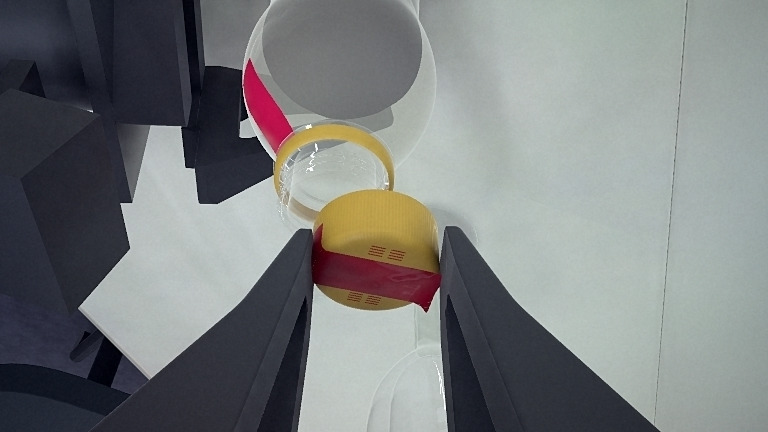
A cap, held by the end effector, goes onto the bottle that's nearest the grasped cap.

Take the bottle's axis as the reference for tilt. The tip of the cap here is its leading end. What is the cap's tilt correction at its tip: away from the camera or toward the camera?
The tip needs 4° away from the camera.
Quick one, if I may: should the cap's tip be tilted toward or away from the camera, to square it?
Away
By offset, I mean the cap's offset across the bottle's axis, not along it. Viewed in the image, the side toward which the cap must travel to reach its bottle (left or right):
Left
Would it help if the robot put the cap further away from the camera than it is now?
No
